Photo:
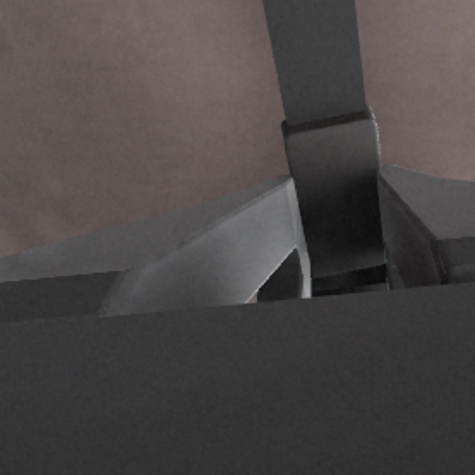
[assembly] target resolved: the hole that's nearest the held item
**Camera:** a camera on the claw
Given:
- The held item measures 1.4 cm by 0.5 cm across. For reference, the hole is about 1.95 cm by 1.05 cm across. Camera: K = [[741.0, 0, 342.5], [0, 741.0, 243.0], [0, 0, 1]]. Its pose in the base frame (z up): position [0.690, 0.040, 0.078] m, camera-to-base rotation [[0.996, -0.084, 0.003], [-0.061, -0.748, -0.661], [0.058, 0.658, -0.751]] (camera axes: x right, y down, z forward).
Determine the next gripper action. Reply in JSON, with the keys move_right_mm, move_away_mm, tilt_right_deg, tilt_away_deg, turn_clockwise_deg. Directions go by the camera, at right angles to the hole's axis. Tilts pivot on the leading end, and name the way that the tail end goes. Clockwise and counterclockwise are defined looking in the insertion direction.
{"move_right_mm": 0.2, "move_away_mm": 0.6, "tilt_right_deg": 1, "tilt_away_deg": 1, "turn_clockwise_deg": 7}

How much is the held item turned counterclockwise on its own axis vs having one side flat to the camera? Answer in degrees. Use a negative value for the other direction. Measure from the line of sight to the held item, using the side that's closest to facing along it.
5

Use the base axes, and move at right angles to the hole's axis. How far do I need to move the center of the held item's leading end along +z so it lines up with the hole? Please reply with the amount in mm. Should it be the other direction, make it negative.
-0.6

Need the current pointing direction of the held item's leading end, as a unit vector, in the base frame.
[0.05, -1.00, -0.02]

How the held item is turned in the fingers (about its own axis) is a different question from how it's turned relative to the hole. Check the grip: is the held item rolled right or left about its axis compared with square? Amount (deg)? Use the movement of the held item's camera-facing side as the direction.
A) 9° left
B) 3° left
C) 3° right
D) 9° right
D

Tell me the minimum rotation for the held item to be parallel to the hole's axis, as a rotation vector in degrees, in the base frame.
[-1, 0, -1]
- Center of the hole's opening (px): (350, 266)
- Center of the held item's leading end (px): (348, 263)
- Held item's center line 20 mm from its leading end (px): (335, 172)
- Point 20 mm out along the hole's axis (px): (338, 174)
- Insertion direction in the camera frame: [0.10, 0.74, 0.66]
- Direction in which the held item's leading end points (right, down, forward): [0.11, 0.73, 0.67]
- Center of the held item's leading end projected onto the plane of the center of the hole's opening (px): (349, 268)
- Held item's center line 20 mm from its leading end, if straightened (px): (337, 170)
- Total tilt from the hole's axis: 1°
